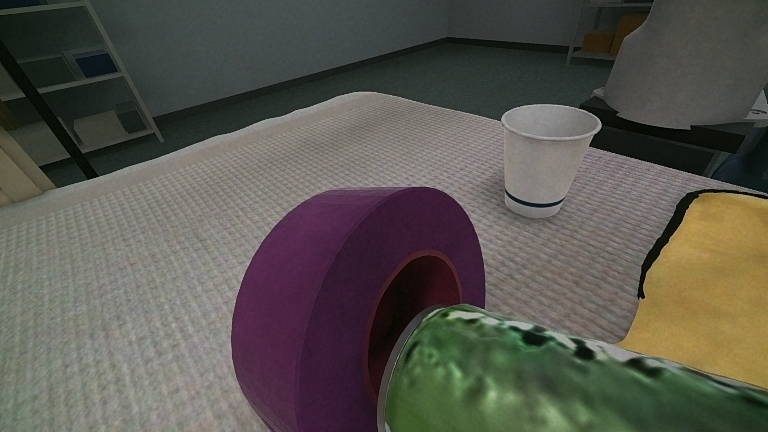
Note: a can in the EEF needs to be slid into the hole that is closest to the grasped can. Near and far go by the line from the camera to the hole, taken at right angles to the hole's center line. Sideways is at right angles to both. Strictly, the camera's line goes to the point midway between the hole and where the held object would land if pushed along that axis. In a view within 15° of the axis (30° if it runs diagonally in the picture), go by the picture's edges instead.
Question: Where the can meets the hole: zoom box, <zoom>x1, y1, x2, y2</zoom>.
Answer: <zoom>210, 12, 630, 432</zoom>
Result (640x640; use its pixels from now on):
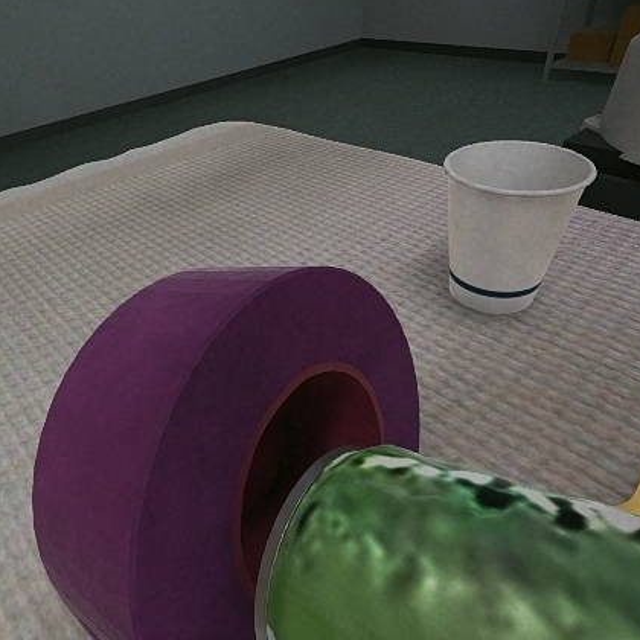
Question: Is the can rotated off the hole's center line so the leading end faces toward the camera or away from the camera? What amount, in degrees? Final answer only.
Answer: Toward, 1°
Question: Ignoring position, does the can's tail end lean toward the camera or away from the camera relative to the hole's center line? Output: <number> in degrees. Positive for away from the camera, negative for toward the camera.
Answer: +1
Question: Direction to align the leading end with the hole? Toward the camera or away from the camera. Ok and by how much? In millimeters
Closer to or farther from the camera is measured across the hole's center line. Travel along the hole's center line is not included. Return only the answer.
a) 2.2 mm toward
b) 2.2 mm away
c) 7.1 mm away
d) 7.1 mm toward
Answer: c
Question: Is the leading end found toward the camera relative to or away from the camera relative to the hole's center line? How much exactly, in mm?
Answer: Toward, 7.1 mm
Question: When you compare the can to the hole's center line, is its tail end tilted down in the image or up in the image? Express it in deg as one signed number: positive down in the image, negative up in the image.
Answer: +1
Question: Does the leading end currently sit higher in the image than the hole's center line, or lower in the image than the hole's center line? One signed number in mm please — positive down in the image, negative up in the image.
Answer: +15.0
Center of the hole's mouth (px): [322, 484]
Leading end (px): [329, 555]
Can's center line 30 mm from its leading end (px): [457, 618]
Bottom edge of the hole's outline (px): [282, 607]
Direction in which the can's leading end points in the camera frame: [-0.74, -0.07, 0.67]
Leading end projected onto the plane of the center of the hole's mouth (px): [289, 536]
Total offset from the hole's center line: 16.6 mm
